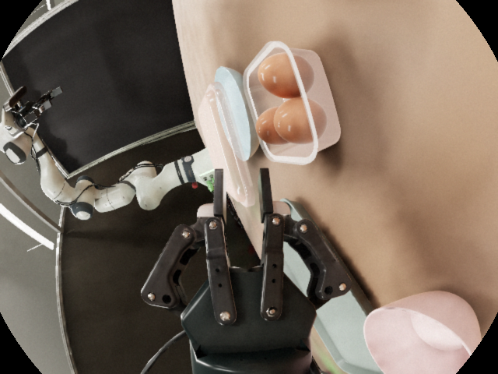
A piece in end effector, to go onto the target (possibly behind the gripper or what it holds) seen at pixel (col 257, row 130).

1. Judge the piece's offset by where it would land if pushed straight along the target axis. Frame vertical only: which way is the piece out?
Toward the bottom
